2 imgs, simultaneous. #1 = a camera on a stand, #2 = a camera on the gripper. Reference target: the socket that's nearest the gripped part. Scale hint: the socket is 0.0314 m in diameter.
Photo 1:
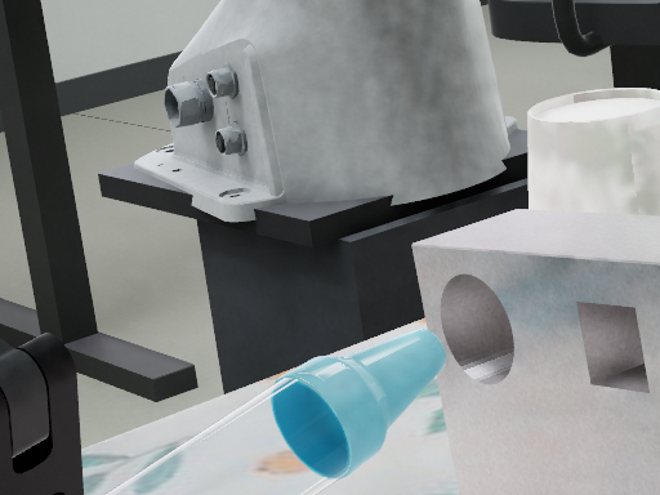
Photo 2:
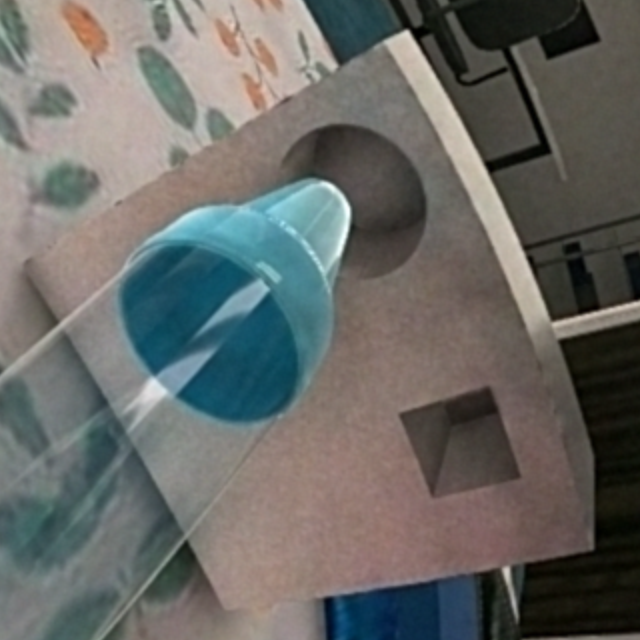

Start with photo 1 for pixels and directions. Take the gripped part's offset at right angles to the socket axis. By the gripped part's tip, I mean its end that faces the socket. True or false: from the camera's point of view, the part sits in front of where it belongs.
False
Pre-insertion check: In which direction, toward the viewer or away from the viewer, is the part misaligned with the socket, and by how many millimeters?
Away from the viewer, 4 mm
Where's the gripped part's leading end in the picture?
[431, 347]
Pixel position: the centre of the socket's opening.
[476, 329]
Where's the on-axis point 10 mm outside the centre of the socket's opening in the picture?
[448, 339]
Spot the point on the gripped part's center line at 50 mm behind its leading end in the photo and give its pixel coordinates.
[298, 437]
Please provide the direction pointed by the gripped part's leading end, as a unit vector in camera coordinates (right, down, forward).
[0.72, -0.44, 0.54]
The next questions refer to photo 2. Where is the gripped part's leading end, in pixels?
[320, 209]
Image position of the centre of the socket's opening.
[349, 203]
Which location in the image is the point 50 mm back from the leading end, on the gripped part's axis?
[191, 354]
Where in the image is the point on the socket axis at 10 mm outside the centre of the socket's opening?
[339, 217]
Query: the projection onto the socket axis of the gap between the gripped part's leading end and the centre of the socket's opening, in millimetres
13 mm
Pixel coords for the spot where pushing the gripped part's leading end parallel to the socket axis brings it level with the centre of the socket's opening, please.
[336, 191]
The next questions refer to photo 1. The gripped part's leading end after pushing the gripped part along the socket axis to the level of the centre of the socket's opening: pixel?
[470, 333]
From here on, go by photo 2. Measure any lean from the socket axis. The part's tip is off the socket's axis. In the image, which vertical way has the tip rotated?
Up
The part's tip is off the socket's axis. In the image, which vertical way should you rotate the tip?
Down
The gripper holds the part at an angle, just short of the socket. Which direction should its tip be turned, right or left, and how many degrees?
Left, 4 degrees
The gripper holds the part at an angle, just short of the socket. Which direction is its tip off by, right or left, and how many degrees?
Right, 4 degrees
